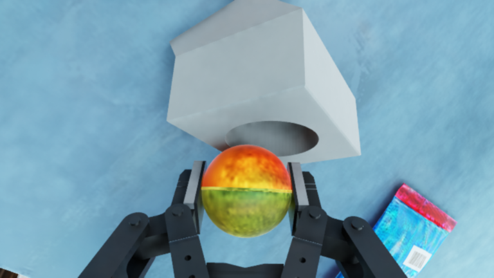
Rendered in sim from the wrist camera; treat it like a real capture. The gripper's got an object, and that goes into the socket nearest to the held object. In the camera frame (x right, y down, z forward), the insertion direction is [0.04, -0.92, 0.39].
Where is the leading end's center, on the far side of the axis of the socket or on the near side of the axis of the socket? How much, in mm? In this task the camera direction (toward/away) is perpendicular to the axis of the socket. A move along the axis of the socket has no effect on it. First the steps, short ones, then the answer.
Leading end at x=248, y=145, socket at x=271, y=141
Gap along the axis ≈ 1.9 mm
Pushed straight in, it lands at x=248, y=142
Its miss has a component of 1.4 px to the far side
Scale that way ≈ 0.69 px/mm
Offset = 1.4 / 0.69 = 2.0 mm
Answer: 2.0 mm to the far side
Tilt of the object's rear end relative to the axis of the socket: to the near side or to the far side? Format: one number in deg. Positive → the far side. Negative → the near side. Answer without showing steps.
13
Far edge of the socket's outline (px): x=269, y=156
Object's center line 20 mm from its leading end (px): x=246, y=181
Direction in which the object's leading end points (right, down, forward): [0.04, -0.99, 0.16]
